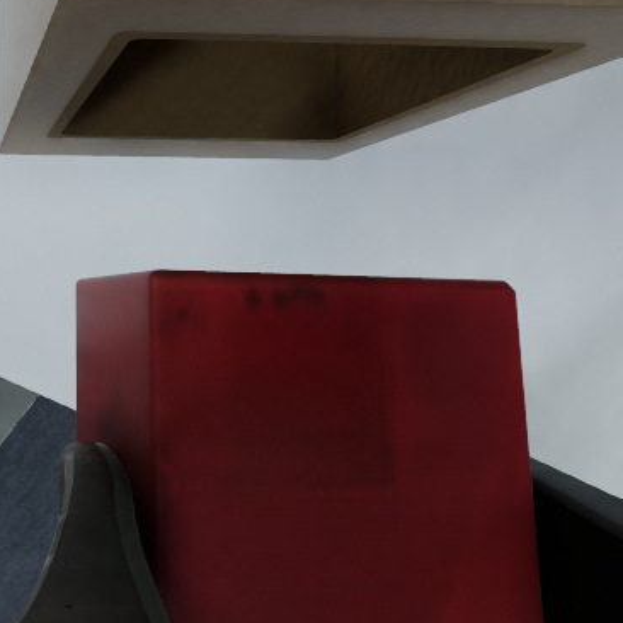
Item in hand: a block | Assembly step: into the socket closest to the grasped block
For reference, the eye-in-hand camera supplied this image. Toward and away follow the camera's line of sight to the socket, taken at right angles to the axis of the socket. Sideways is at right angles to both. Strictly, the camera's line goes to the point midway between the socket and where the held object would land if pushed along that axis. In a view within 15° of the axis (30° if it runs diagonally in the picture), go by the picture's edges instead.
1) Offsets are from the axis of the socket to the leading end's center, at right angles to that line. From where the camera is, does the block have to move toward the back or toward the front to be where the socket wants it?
front
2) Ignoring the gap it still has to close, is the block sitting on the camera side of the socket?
No
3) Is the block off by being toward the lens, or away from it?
Away from the lens, 4.7 mm.
